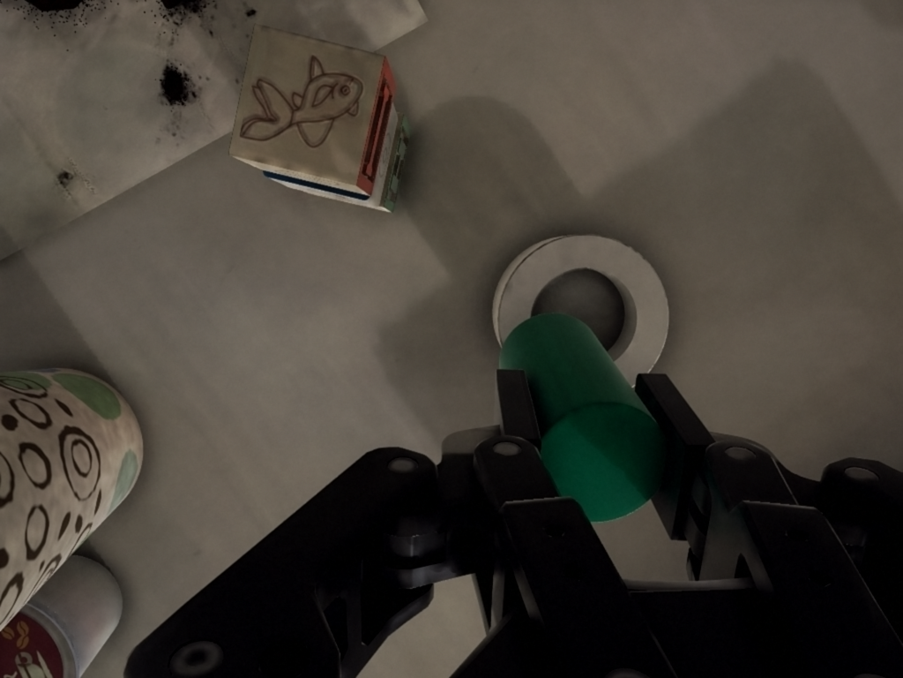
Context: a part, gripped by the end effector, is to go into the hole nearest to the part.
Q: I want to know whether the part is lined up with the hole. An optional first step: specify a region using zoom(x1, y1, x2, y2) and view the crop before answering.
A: zoom(380, 180, 700, 500)
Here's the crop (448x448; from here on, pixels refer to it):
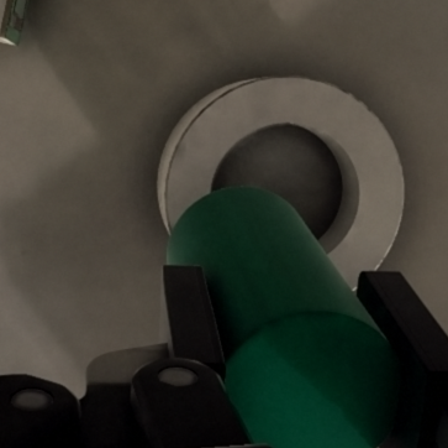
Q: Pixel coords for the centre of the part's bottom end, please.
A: (237, 251)
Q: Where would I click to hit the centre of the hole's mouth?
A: (284, 196)
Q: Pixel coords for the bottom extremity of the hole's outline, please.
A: (283, 270)
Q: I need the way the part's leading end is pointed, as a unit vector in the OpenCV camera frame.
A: [-0.03, -0.35, 0.94]
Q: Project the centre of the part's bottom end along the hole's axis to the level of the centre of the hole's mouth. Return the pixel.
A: (224, 237)
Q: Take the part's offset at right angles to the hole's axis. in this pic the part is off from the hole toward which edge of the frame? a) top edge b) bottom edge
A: b
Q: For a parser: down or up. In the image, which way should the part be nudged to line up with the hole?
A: up
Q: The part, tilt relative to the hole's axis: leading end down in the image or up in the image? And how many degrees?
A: Up, 13.4°
